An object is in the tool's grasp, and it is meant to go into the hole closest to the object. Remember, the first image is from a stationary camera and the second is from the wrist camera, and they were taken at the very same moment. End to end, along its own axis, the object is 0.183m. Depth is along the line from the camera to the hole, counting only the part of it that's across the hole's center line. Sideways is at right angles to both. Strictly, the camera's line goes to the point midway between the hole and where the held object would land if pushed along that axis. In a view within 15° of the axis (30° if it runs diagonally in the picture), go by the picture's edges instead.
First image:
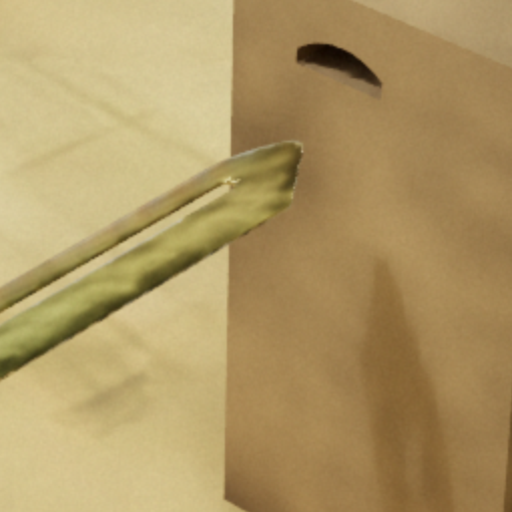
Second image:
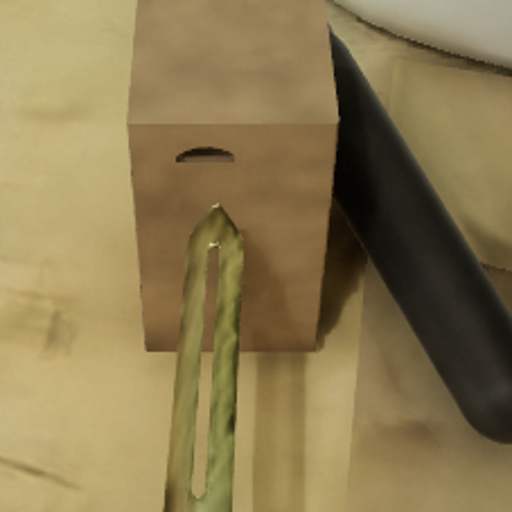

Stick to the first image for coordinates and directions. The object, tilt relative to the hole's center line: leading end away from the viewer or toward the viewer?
Toward
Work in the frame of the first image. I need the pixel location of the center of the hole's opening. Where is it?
(339, 64)
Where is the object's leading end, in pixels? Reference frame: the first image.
(299, 144)
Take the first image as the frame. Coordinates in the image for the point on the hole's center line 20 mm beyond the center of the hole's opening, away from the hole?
(203, 146)
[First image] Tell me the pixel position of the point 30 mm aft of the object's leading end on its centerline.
(72, 288)
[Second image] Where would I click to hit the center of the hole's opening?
(205, 155)
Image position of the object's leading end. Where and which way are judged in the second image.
(217, 205)
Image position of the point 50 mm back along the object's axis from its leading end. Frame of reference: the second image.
(197, 471)
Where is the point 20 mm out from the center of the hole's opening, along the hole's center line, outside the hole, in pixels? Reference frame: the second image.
(204, 239)
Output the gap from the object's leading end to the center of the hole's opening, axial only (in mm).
8 mm
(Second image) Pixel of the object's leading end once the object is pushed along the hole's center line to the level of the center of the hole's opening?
(217, 171)
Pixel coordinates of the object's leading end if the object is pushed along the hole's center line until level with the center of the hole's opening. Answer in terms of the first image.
(354, 110)
